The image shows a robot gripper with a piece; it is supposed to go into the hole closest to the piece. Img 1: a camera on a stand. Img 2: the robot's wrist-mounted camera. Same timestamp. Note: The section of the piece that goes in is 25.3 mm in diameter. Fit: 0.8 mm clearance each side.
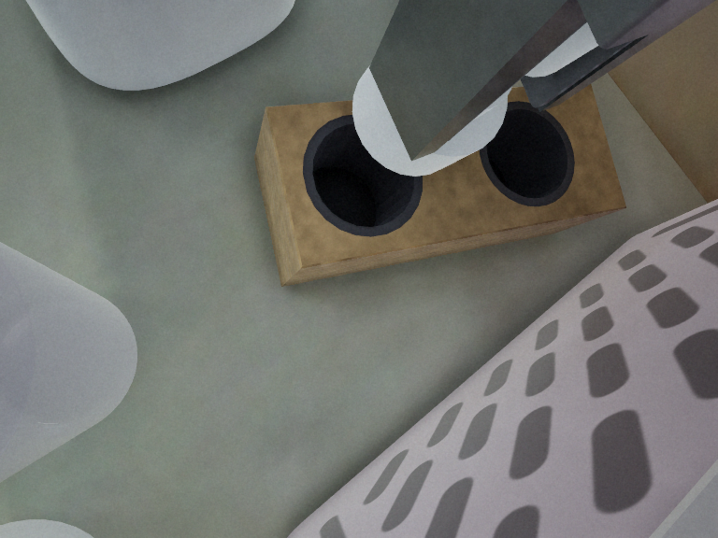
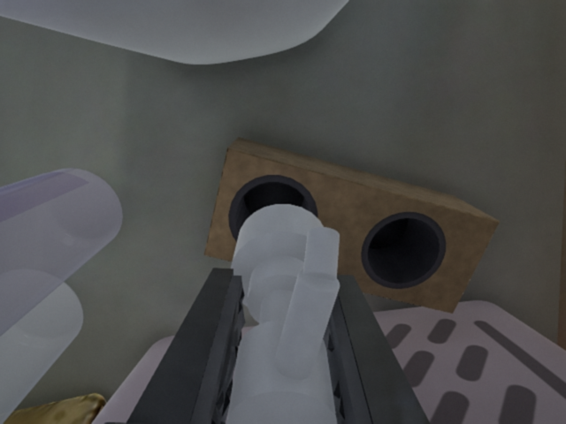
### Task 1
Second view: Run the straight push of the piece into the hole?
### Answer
No. Tilt the piece's tail end 5° nearer to the camera, pivoting on its leading end. Shift the piece 2.9 mm to the left and 2.1 mm further from the camera. Then push it straight in.
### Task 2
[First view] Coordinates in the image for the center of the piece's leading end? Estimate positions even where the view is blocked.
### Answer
(409, 116)
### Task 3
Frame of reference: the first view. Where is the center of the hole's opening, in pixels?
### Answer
(364, 174)
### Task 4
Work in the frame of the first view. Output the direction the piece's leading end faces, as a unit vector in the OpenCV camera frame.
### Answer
[-0.31, 0.09, 0.95]
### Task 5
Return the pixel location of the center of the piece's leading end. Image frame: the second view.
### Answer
(282, 244)
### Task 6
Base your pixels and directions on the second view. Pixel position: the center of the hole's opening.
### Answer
(273, 219)
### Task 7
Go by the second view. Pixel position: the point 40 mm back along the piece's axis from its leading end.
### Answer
(284, 359)
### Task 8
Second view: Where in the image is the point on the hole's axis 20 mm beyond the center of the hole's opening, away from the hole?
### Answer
(272, 242)
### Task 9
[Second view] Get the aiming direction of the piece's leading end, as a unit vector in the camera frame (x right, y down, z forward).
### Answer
[-0.01, -0.40, 0.92]
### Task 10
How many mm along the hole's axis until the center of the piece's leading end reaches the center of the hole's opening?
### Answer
26.1 mm
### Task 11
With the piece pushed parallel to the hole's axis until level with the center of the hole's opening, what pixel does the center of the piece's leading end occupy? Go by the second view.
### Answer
(281, 213)
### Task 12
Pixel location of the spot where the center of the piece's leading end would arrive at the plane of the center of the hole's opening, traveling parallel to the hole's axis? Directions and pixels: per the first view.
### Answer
(370, 163)
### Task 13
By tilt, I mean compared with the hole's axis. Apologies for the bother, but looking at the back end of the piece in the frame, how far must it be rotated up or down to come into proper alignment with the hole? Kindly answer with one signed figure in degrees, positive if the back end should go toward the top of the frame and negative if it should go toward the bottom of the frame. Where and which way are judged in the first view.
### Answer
+4°
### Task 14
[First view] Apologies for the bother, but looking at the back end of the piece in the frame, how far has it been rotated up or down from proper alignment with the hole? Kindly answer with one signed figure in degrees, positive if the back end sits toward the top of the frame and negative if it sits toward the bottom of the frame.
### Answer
-4°
